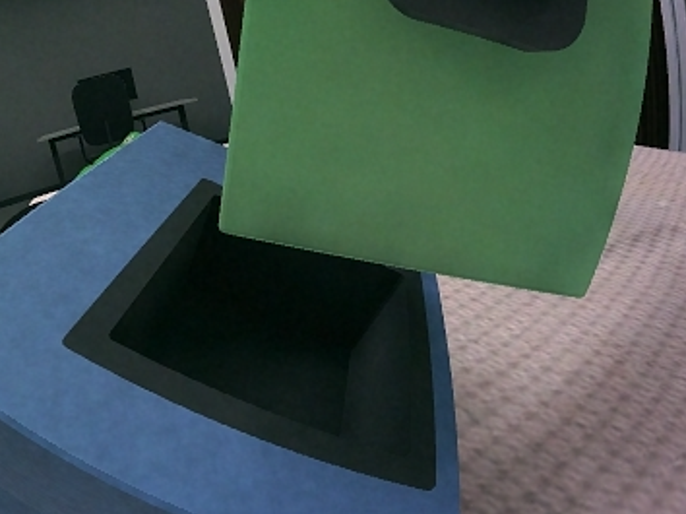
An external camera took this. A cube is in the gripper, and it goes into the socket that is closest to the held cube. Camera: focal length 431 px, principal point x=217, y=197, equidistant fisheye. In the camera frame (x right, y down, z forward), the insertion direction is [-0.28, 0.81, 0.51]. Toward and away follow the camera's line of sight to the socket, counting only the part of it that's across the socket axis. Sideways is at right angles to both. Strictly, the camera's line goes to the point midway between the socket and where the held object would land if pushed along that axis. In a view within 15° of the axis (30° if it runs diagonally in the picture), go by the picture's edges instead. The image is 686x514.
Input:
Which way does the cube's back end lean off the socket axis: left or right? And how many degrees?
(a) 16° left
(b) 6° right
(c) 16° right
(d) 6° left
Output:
a

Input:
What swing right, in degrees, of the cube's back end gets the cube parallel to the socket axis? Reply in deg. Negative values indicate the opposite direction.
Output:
+16

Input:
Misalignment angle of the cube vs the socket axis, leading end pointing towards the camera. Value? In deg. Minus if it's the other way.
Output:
+6

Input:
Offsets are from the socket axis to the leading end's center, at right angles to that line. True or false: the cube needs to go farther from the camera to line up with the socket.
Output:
False

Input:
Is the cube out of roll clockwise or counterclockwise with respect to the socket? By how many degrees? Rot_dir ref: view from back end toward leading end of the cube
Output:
1° clockwise
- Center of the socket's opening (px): x=294, y=302
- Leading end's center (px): x=399, y=207
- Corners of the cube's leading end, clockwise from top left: x=282, y=154, x=489, y=193, x=586, y=302, x=216, y=233
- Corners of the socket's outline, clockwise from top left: x=213, y=192, x=405, y=275, x=410, y=459, x=106, y=337
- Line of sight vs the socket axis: 51°
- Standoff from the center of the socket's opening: 25 mm
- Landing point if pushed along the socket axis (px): x=339, y=306
